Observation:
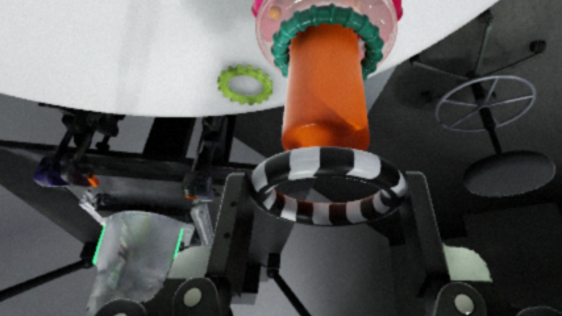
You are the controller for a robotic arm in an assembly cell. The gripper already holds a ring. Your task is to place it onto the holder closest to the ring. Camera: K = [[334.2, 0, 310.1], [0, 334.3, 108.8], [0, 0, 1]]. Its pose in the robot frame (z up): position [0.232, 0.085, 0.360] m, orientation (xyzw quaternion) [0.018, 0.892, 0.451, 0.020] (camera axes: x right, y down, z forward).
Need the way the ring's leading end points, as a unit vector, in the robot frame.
[-0.01, 0.00, -1.00]
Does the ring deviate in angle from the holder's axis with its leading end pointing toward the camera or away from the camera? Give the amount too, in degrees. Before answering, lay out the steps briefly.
If it were straight, the ring would be seen about 66° from end-on
It's seen about 66° from end-on
Its rear end leans 66 - 66 = 0°
=> 0 degrees
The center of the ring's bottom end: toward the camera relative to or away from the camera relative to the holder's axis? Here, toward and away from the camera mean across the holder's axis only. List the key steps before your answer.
Leading end at (325, 179), holder at (325, 147)
Gap along the axis ≈ 19.7 mm
Pushed straight on, it lands at (325, 137)
Its miss has a component of 10.6 px toward the camera
Scale that way ≈ 1.15 px/mm
Offset = 10.6 / 1.15 = 9.2 mm
=> Toward
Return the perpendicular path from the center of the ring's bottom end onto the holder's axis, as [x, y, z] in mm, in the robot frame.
[0.2, 9.2, 0.0]
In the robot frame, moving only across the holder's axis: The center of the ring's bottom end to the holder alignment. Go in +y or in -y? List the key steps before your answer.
Move right ≈ -0.1 mm, along [-1.00, 0.01, 0.00]
Move away from the camera ≈ 9.2 mm, along [0.01, 1.00, 0.00]
y: -0.1 × 0.01 + 9.2 × 1.0 = 9.2 mm
=> +y
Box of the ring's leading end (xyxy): [253, 143, 399, 205]
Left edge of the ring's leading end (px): (254, 179)
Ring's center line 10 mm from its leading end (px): (325, 204)
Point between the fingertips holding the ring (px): (326, 176)
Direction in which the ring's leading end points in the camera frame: [0.03, -0.81, 0.59]
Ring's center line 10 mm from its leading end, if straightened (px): (326, 204)
